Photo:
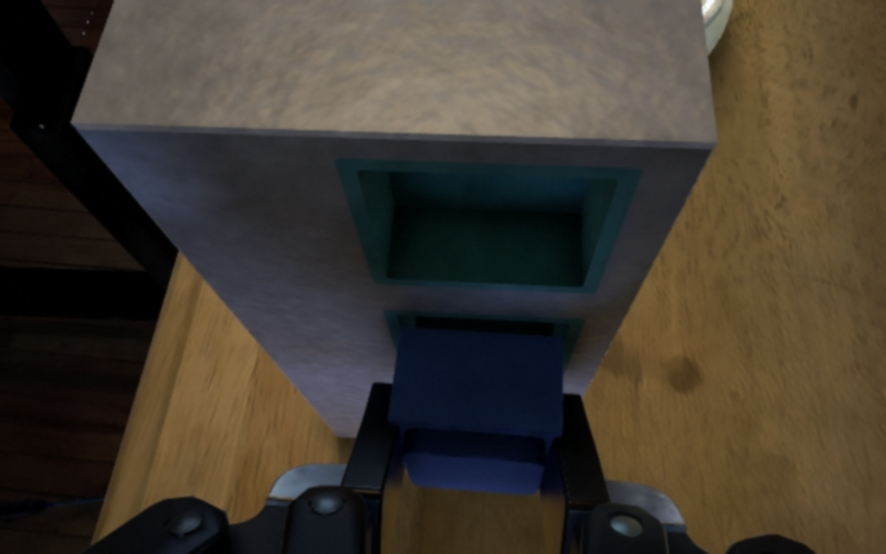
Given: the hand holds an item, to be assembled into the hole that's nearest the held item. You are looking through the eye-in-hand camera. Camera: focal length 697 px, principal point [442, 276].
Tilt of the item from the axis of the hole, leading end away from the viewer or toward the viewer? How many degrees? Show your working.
If it were straight, the item would be seen about 72° from end-on
It's seen about 67° from end-on
Its rear end leans 72 - 67 = 5° toward the viewer, so its leading end points away from the viewer
Final answer: 5 degrees away
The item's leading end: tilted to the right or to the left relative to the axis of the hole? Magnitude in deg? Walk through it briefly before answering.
Leading end at [480, 362]
20 mm back along its center line: [474, 456]
If it were straight, that would be at [476, 458]
The difference has a component of 1.9 px to the left
At about 5.03 px/mm, that's 1.9 / 5.03 = 0.4 mm
Its rear end leans asin(0.4 / 20) = 1° that way, so its leading end points to the right
Final answer: 1 degree right
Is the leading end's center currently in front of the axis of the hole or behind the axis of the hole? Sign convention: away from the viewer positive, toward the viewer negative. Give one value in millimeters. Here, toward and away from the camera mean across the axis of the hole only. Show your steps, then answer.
Leading end at [480, 362], hole at [482, 347]
Gap along the axis ≈ 2.8 mm
Pushed straight in, it lands at [481, 350]
Its miss has a component of 2.5 px away from the viewer
Scale that way ≈ 1.54 px/mm
Offset = 2.5 / 1.54 = 1.6 mm
Final answer: 1.6
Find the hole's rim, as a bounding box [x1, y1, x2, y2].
[396, 315, 570, 374]
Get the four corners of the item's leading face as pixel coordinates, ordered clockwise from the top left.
[399, 326], [563, 336], [549, 393], [413, 384]
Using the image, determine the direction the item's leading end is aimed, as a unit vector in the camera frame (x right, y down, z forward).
[0.09, -0.87, 0.49]
